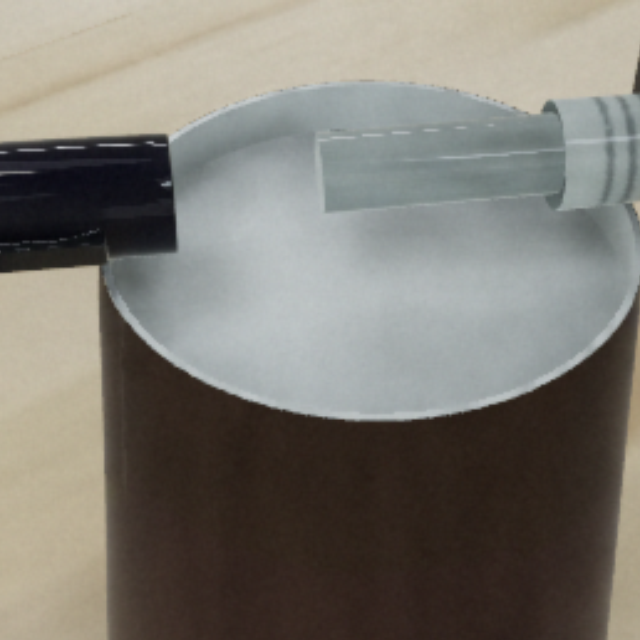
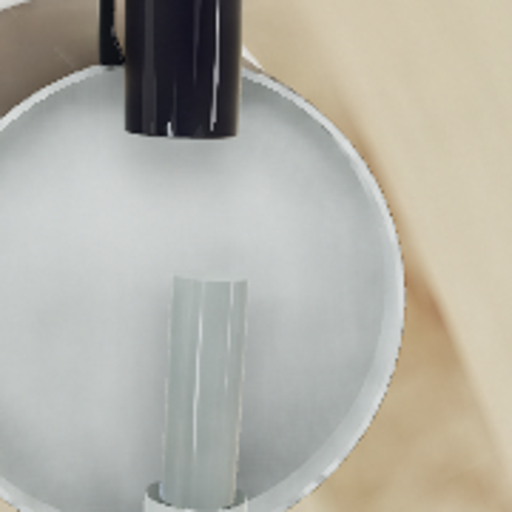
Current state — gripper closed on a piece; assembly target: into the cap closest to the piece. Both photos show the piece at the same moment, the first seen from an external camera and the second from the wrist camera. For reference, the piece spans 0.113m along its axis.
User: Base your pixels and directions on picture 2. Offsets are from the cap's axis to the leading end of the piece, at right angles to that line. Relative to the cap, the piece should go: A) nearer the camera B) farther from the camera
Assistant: A

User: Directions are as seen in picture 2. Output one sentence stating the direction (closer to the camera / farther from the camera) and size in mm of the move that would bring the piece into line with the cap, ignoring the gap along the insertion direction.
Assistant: Move it 2.6 mm closer to the camera.

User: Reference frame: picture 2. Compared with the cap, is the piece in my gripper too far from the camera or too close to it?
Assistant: It's too far from the camera.

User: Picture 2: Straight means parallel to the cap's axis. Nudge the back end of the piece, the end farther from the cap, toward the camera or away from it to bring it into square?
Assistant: Away from it

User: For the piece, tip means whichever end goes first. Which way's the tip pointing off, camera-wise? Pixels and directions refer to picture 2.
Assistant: Away from the camera.

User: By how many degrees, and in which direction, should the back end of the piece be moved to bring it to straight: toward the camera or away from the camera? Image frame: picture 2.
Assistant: 2°, away from the camera

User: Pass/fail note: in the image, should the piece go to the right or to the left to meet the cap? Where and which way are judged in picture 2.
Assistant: To the left

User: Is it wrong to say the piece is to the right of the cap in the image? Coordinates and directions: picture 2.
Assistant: No

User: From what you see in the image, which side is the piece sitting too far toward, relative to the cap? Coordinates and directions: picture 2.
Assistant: The right
